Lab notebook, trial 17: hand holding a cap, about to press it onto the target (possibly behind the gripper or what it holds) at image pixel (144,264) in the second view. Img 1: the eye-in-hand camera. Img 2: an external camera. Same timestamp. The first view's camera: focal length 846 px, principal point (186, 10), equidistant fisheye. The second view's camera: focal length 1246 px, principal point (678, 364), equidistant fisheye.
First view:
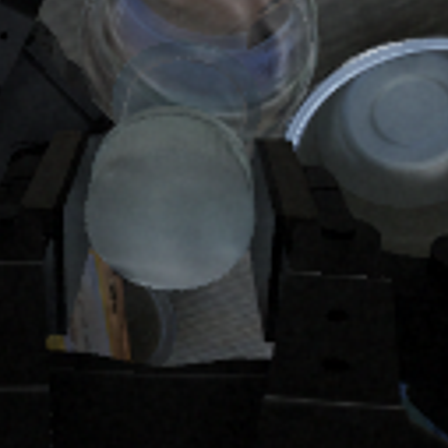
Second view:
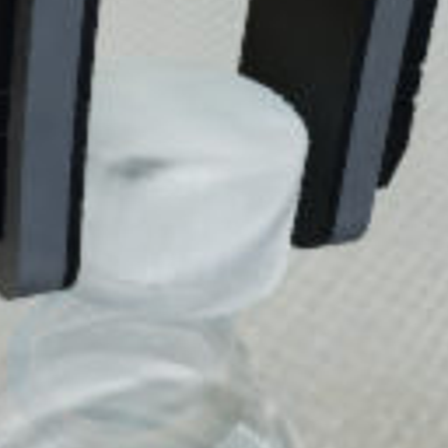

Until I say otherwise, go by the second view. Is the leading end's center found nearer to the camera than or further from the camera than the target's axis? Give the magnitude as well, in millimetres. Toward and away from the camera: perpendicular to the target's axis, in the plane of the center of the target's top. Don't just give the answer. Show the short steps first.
The second view: leading end at (153, 242), target at (144, 264)
The first view: leading end at (172, 179), target at (177, 154)
Let g be the gap along the axis, d the offset away from the second view's camera, and s the offset to the right in the second view
s ≈ 0.7 mm
In the second view it looks 2.6 mm out along the axis: 0.76 g + 0.65 d = 2.6
In the first view it looks 4.8 mm out along the axis: 0.6 g - 0.72 d + 0.33 s = 4.8
Solving: g = 5.2 mm, d = -2.0 mm
Answer: Nearer, 2.0 mm
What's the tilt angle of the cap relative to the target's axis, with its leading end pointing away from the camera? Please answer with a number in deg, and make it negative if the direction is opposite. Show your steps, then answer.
If it were straight, the cap would be seen about 50° from end-on
It's seen about 61° from end-on
Its tail end leans 61 - 50 = 11° further from the camera, so its leading end points nearer to the camera
Answer: -11
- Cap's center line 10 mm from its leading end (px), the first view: (169, 206)
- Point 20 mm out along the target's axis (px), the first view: (165, 222)
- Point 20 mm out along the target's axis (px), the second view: (168, 122)
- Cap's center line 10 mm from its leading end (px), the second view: (165, 162)
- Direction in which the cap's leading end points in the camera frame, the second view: [-0.32, 0.82, 0.48]
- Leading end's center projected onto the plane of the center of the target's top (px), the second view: (148, 277)
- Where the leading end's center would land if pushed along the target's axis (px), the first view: (175, 163)
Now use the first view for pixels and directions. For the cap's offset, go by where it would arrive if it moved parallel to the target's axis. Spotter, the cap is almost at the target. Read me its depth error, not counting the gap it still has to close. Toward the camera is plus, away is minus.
-2.1 mm
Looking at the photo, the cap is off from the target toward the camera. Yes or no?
No
